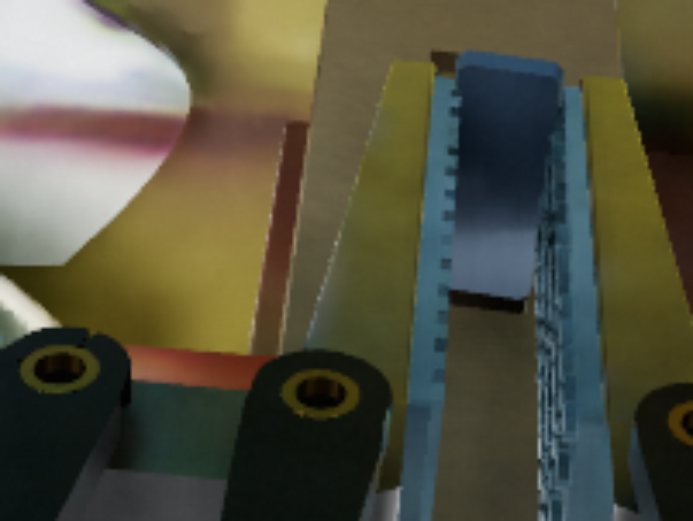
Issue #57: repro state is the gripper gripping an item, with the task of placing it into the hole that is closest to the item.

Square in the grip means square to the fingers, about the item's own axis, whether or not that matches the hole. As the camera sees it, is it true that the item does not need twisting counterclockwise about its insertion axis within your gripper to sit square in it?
No

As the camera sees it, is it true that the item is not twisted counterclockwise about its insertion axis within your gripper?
Yes

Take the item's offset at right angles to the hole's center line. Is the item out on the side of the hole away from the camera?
No

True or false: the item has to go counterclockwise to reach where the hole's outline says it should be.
True.

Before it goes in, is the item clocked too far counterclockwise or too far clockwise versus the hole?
clockwise

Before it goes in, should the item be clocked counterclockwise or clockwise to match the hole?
counterclockwise

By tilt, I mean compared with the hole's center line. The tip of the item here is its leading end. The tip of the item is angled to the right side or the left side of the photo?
It is angled to the right side.

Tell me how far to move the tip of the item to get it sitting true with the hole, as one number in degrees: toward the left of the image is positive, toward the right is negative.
4°

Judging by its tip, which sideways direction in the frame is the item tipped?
Right

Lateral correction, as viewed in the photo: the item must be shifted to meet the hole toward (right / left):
Left
